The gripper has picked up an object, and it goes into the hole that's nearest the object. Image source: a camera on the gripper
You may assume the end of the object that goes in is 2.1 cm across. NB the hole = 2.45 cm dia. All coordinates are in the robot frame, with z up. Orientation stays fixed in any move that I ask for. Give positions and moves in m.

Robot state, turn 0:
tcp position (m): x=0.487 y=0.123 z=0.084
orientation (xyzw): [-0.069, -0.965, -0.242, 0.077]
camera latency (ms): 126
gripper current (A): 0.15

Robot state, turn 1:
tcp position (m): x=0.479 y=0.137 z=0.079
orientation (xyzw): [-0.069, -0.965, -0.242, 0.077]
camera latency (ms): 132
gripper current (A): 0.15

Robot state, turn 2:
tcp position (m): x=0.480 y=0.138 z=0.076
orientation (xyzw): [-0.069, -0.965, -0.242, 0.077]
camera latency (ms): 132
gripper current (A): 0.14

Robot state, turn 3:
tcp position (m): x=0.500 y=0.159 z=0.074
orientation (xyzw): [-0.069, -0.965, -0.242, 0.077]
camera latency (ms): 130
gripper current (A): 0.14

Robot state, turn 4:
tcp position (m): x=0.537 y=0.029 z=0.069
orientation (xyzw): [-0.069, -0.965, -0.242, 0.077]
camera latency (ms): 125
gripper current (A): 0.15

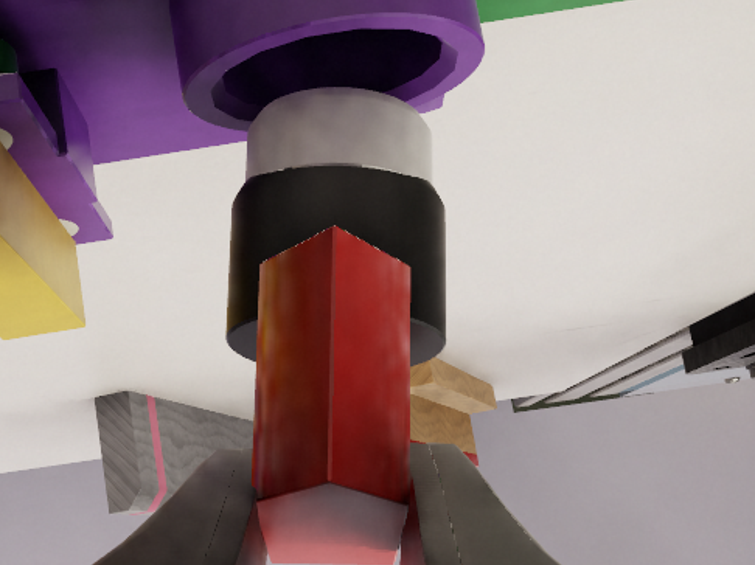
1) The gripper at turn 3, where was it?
x=0.500 y=0.159 z=0.074
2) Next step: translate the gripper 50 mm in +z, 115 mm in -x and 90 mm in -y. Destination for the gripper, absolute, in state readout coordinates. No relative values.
x=0.422 y=-0.061 z=0.119
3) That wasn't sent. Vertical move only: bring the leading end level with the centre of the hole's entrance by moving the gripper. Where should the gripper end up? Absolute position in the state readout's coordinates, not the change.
x=0.537 y=0.029 z=0.065
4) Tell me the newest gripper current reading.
0.15 A
